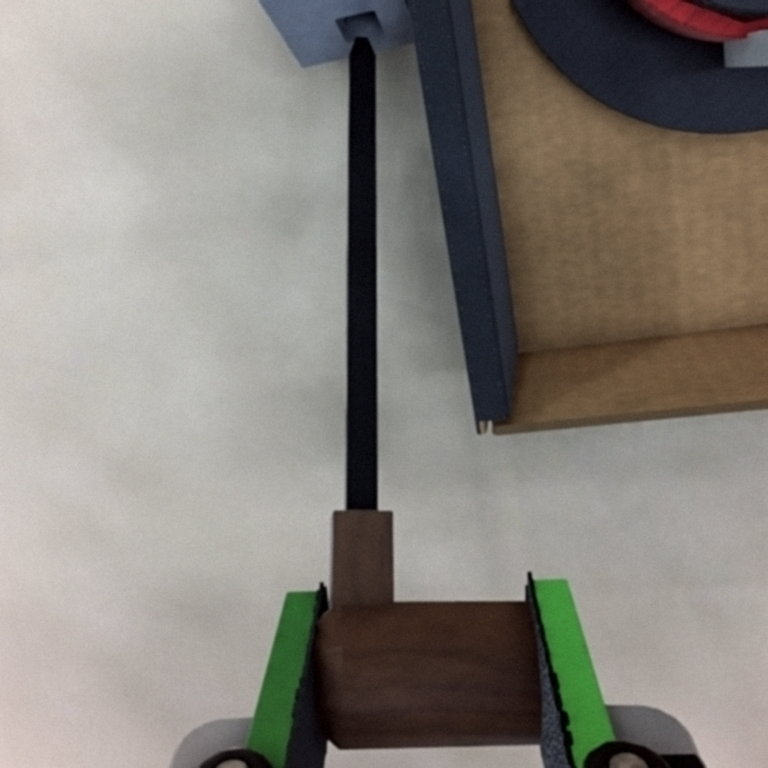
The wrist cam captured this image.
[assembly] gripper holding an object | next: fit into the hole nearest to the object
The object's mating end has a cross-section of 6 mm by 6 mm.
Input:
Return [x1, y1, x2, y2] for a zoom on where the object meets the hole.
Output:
[280, 0, 500, 220]
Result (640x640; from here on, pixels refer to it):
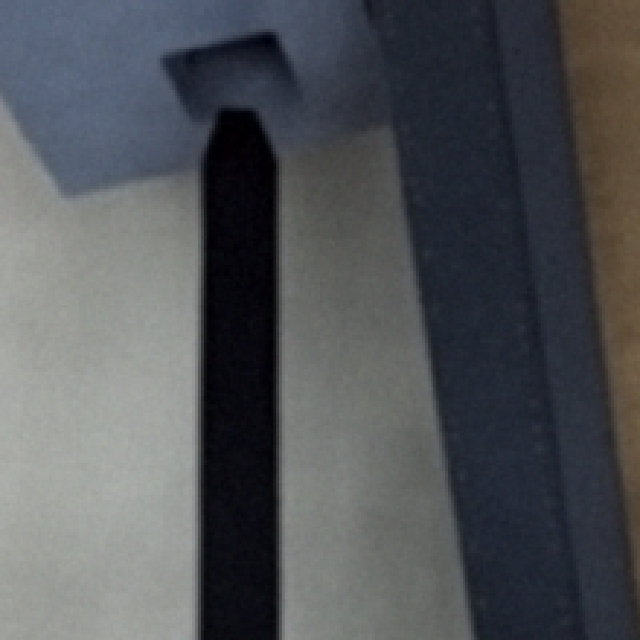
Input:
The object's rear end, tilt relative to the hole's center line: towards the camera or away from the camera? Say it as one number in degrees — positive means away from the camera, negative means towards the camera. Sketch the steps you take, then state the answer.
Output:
Leading end at [236, 117]
30 mm back along its center line: [236, 459]
If it were straight, that would be at [264, 478]
The difference has a component of 18.5 px towards the camera
At about 6.15 px/mm, that's 18.5 / 6.15 = 3.0 mm
Its rear end leans asin(3.0 / 30) = 6° that way, so its leading end points away from the camera
=> -6
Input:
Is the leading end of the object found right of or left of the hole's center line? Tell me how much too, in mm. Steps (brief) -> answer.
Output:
Leading end at [236, 117], hole at [233, 78]
Gap along the axis ≈ 1.6 mm
Pushed straight in, it lands at [235, 98]
Its miss has a component of 0.8 px right
Scale that way ≈ 12.99 px/mm
Offset = 0.8 / 12.99 = 0.1 mm
=> right, 0.1 mm
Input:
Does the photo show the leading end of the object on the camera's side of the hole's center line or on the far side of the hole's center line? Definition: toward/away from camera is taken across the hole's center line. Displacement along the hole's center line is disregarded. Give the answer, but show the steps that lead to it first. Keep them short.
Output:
Leading end at [236, 117], hole at [233, 78]
Gap along the axis ≈ 1.6 mm
Pushed straight in, it lands at [235, 98]
Its miss has a component of 19.4 px away from the camera
Scale that way ≈ 8.03 px/mm
Offset = 19.4 / 8.03 = 2.4 mm
=> far side
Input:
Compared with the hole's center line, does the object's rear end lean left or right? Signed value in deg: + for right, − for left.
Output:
-4
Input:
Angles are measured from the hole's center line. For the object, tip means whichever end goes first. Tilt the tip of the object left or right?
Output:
Left
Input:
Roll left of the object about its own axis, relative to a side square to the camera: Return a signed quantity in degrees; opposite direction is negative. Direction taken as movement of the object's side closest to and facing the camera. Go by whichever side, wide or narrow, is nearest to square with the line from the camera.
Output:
-5
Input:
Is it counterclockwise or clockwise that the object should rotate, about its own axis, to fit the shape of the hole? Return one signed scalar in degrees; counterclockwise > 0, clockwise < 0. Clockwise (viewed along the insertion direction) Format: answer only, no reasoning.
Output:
21
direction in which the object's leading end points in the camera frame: [-0.01, -0.96, 0.28]
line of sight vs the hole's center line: 55°
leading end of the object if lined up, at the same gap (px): [234, 98]
